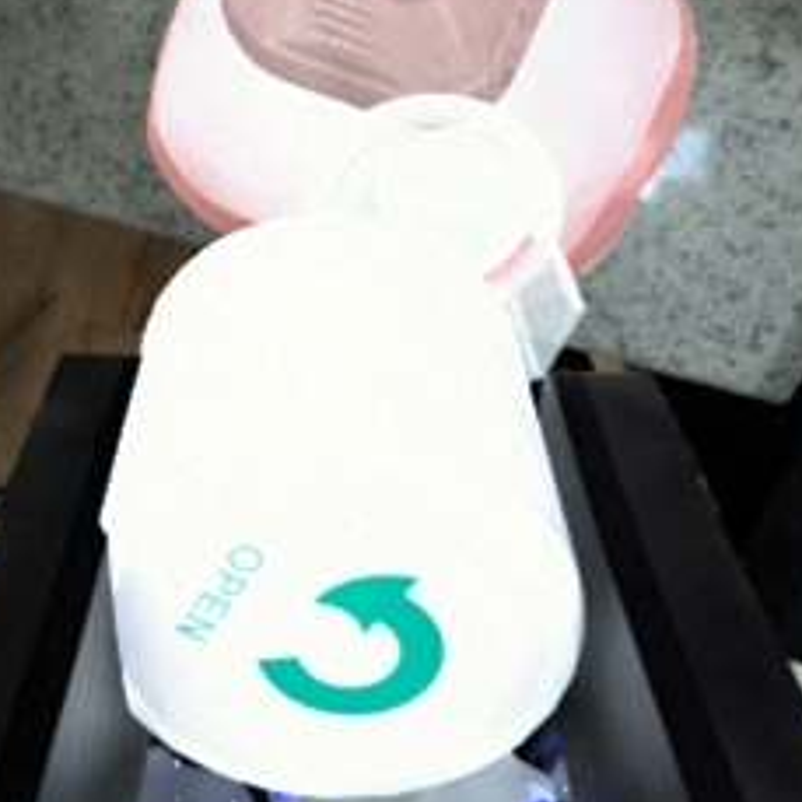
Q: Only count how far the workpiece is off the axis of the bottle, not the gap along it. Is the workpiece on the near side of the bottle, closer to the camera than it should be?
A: Yes
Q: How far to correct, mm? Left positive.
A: -13.0 mm
